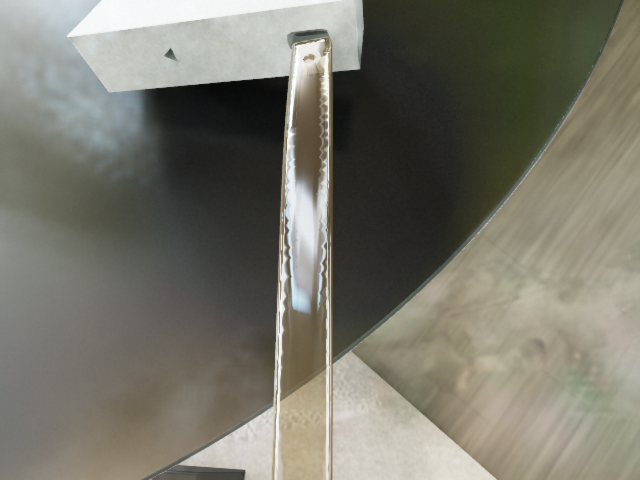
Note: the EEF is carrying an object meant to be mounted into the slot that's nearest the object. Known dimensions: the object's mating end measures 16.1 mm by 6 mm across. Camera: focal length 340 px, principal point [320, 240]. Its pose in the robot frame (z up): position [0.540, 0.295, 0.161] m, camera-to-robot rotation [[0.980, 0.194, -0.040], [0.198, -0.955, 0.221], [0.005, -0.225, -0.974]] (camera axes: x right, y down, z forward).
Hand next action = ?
Tilt the object's back end 7 degrees left and 2 degrees towards the camera, pivoting on its leading end. Move the object 2 mm left. Then guide it straight in.
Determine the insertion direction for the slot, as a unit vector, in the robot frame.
[-0.07, 0.94, -0.33]
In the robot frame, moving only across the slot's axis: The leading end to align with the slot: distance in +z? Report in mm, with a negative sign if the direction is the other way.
1
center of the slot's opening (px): [308, 39]
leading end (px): [312, 44]
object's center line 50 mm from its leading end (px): [309, 137]
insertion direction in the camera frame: [0.11, -0.84, 0.53]
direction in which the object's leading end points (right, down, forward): [0.01, -0.88, 0.47]
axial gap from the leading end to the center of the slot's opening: 2 mm
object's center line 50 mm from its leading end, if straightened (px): [292, 128]
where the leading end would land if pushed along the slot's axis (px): [312, 41]
